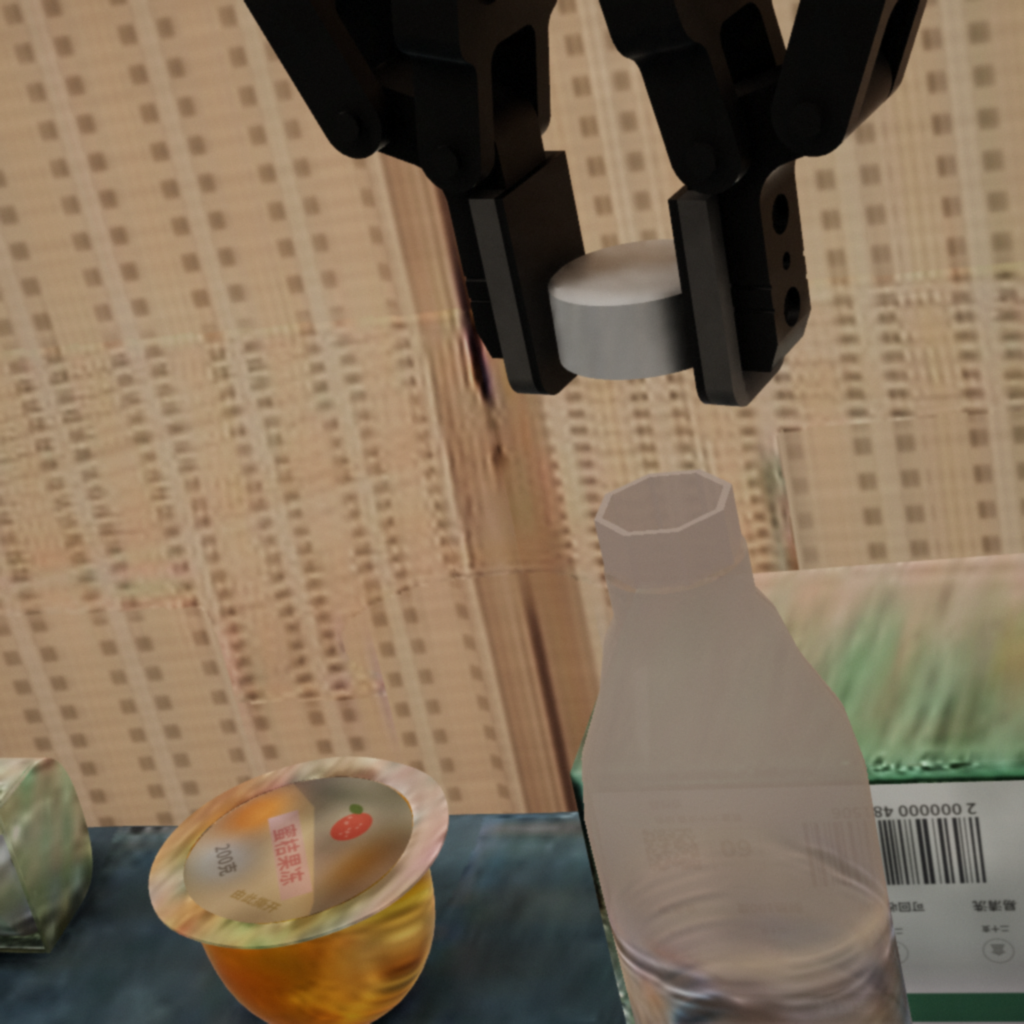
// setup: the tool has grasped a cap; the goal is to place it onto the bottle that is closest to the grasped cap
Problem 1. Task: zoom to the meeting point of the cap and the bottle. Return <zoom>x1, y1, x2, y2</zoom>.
<zoom>460, 250, 840, 630</zoom>
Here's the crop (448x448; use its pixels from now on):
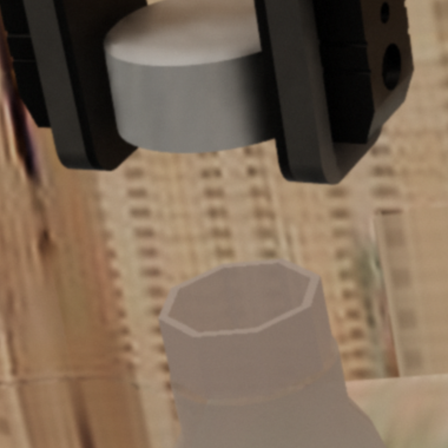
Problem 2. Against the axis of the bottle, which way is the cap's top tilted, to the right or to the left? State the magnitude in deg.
right, 3 degrees
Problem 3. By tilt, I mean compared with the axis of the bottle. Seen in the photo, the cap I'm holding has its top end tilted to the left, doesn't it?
No
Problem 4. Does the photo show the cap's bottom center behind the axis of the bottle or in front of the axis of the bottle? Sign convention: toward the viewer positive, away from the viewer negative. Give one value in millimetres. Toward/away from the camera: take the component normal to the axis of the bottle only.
0.1
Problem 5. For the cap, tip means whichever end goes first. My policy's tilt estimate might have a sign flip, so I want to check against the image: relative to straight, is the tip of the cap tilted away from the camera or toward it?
The tip is tilted toward the camera.
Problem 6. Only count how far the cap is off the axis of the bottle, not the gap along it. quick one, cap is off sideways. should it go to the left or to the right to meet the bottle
to the left
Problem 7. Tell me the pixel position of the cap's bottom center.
(221, 112)
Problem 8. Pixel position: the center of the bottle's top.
(239, 297)
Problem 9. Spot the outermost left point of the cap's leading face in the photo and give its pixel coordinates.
(117, 128)
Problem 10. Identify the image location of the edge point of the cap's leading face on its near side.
(229, 149)
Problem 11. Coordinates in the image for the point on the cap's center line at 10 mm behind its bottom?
(211, 47)
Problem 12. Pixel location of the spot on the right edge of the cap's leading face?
(325, 95)
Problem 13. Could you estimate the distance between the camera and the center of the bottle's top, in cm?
38.0 cm
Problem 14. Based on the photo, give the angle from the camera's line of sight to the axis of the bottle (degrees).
64 degrees
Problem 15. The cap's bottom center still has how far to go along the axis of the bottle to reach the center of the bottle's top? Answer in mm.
29.8 mm
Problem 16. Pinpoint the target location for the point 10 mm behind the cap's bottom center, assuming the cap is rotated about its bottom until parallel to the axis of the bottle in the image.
(208, 48)
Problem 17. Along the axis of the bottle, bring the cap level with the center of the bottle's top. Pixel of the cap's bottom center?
(258, 293)
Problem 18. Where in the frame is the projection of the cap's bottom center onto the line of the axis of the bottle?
(201, 115)
